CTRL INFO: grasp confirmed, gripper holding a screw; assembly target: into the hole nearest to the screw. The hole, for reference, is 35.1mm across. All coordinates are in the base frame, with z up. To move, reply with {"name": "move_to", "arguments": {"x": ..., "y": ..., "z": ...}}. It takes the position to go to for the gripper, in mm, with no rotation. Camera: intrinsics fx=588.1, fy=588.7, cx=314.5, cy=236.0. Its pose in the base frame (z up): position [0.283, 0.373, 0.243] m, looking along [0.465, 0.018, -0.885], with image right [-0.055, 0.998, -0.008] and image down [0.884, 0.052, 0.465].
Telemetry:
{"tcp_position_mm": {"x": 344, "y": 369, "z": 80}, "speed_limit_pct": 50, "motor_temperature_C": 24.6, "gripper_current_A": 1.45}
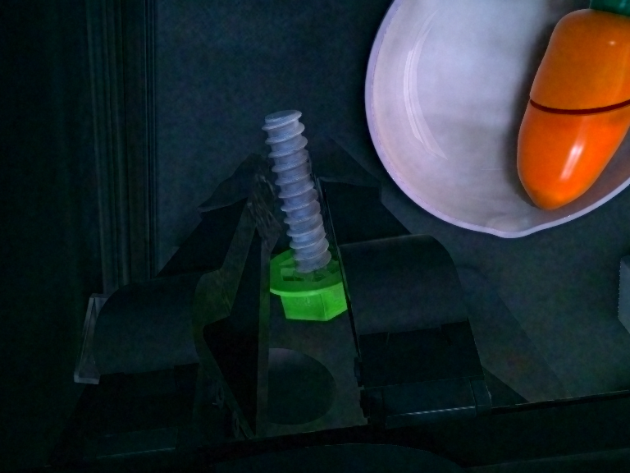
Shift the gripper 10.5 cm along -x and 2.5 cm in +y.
{"name": "move_to", "arguments": {"x": 239, "y": 394, "z": 80}}

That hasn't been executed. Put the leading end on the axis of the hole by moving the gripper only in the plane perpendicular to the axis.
{"name": "move_to", "arguments": {"x": 343, "y": 361, "z": 89}}
